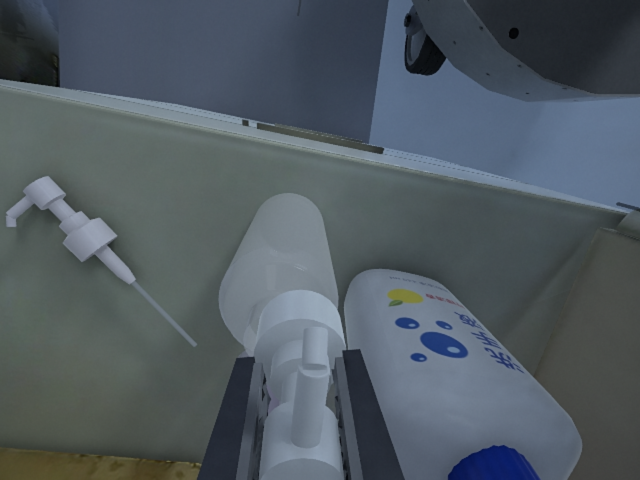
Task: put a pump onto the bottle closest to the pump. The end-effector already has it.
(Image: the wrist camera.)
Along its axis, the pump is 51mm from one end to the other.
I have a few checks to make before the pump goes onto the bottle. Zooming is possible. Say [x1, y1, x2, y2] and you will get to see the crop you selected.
[110, 110, 480, 480]
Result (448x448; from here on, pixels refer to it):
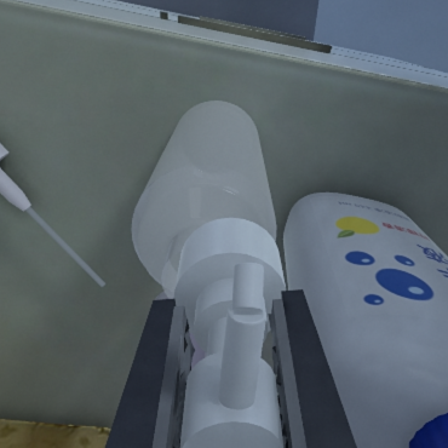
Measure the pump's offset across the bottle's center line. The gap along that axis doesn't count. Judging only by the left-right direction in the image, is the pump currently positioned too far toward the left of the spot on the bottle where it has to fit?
No
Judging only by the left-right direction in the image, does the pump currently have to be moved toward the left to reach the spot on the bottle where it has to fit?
Yes
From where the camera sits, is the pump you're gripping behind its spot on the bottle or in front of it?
In front
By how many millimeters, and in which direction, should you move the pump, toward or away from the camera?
7.0 mm away from the camera
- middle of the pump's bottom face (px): (230, 260)
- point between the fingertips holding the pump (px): (231, 328)
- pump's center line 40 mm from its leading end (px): (233, 391)
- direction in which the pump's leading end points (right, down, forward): [-0.06, -0.33, 0.94]
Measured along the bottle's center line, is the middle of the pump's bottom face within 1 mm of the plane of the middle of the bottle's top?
no
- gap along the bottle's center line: 14.7 mm
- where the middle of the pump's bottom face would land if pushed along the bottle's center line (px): (230, 233)
